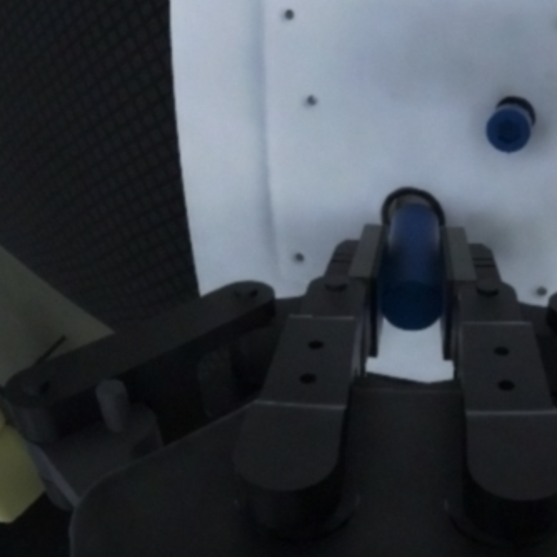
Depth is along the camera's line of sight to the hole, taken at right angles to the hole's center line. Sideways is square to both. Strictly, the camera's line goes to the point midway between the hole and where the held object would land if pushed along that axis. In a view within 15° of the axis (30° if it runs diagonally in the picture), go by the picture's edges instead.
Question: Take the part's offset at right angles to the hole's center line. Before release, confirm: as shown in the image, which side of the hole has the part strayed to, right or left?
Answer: Right
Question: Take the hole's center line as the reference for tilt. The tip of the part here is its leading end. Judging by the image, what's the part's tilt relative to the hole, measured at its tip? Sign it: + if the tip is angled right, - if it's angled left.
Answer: -12°
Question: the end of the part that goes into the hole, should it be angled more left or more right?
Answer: right
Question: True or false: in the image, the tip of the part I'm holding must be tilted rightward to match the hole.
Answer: True
